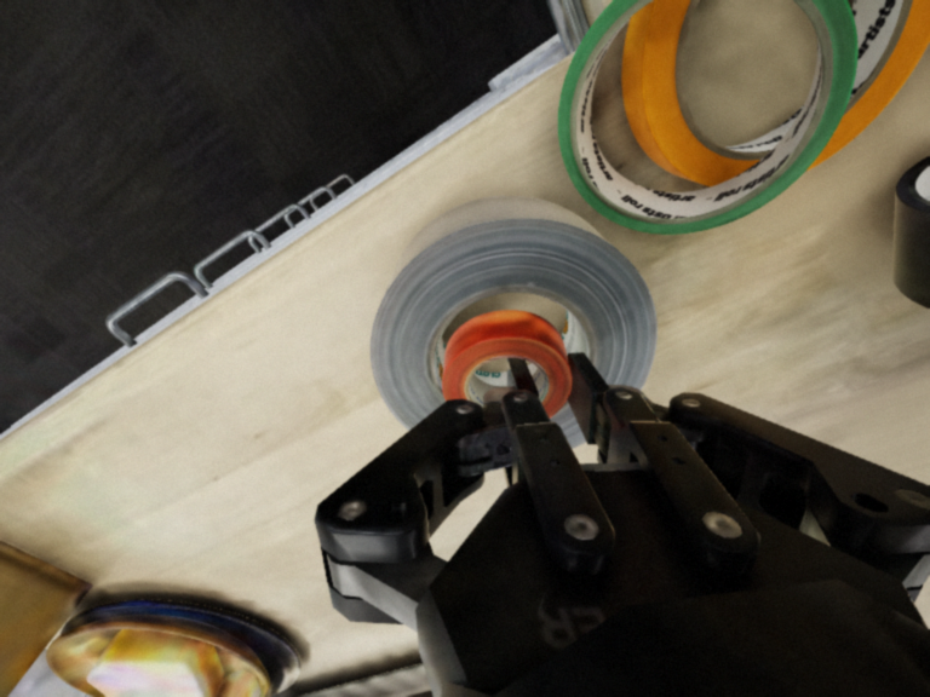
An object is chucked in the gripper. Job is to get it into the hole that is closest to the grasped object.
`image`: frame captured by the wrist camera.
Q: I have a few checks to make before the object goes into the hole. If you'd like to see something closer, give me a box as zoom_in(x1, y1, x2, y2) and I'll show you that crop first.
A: zoom_in(380, 210, 680, 510)
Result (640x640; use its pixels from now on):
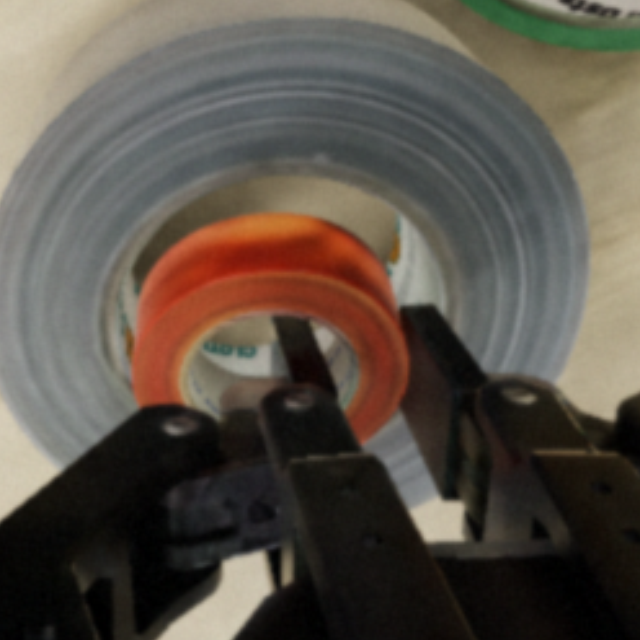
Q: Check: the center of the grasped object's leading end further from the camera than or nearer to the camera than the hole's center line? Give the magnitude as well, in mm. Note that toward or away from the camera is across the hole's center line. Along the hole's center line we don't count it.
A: 11 mm nearer
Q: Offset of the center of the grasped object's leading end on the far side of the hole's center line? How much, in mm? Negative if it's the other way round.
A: -11
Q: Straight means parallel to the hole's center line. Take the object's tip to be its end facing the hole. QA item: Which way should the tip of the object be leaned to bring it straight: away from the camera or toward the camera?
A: The tip should be leaned 5° away from the camera.
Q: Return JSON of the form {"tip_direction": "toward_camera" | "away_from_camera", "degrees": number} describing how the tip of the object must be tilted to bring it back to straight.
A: {"tip_direction": "away_from_camera", "degrees": 5}
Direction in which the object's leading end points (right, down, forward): [0.00, -0.61, 0.79]
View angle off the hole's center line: 35°
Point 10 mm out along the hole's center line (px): (283, 353)
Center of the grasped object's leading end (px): (265, 319)
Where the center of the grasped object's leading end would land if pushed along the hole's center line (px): (260, 289)
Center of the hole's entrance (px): (278, 327)
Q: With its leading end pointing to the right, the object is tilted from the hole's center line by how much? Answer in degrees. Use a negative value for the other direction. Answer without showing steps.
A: +1
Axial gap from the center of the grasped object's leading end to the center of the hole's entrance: 12 mm
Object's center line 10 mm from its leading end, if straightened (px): (269, 347)
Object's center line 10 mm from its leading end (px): (268, 351)
